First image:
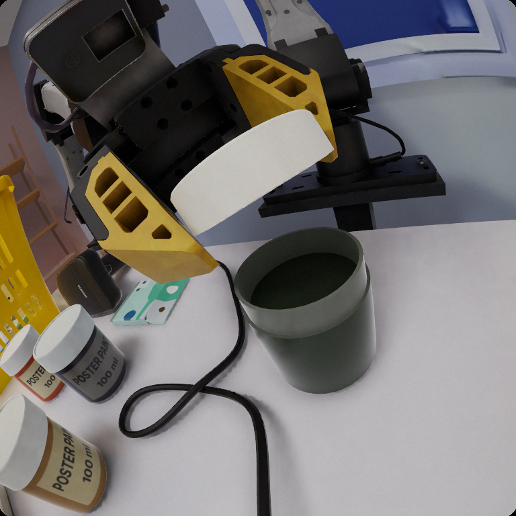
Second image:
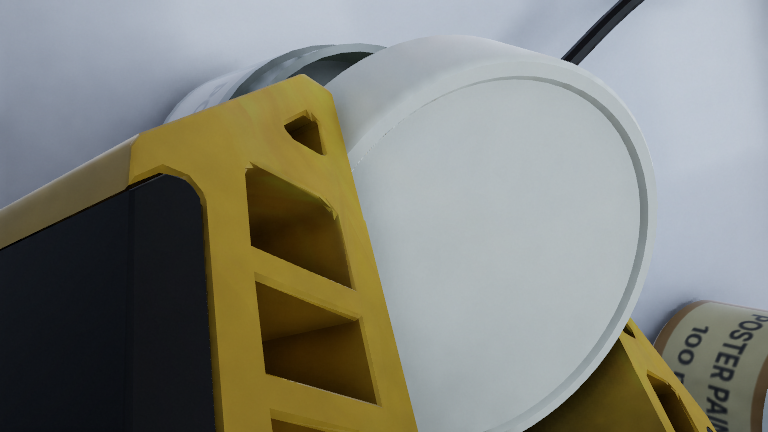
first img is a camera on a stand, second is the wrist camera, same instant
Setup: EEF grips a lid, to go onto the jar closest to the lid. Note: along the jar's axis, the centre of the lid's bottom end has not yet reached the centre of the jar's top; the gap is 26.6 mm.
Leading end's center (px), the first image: (263, 191)
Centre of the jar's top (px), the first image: (295, 262)
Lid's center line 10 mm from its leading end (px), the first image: (247, 166)
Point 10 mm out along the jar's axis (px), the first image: (287, 238)
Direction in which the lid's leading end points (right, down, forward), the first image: [0.54, 0.81, 0.25]
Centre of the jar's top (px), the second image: (367, 186)
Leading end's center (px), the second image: (432, 232)
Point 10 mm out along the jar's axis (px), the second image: (395, 187)
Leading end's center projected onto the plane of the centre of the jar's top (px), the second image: (348, 220)
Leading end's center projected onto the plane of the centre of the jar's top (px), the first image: (288, 254)
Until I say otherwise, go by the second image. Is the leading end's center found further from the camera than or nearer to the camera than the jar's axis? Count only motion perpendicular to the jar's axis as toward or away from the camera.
Nearer
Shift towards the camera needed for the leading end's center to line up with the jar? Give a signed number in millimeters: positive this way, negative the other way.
-2.9
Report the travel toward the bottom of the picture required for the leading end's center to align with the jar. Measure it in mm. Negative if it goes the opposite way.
-6.1
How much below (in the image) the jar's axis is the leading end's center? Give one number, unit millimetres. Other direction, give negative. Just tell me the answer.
6.1
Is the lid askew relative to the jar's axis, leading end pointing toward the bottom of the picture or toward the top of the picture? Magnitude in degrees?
17 deg up
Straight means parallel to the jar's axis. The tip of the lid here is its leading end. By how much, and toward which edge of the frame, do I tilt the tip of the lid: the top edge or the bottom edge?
17° toward the bottom edge
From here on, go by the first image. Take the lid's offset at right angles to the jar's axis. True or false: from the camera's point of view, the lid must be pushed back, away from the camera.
False
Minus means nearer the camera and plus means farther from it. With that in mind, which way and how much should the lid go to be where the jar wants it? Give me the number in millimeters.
-6.6 mm
